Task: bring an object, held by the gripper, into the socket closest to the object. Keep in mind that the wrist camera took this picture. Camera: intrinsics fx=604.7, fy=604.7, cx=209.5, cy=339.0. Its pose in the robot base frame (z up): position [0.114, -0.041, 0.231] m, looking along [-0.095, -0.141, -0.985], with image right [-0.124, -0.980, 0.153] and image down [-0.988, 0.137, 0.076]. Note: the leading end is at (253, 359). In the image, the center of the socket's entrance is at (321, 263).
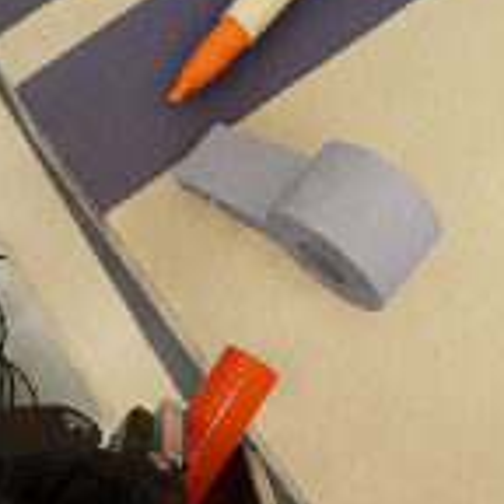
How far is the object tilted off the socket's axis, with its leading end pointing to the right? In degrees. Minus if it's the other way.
-9

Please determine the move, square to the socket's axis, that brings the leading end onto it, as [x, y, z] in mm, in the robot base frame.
[1.9, 1.7, -2.4]

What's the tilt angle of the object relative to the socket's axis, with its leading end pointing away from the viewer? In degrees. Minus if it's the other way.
2

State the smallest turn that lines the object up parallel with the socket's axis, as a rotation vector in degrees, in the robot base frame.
[-3, -3, -8]

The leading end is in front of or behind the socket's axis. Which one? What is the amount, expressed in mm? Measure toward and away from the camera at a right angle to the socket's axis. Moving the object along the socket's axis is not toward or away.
Unclear from this view: probably between 11.0 mm in front and 5.0 mm behind. I'd look again from closer, or from another side.
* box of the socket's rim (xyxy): [296, 241, 347, 284]
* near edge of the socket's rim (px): (326, 256)
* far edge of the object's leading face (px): (251, 362)
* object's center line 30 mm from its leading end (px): (194, 454)
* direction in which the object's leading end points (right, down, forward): [0.53, -0.84, 0.09]
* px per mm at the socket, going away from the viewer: 0.9
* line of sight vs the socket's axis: 75°
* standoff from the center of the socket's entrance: 32.8 mm
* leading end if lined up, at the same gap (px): (244, 352)
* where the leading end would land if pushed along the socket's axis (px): (330, 269)
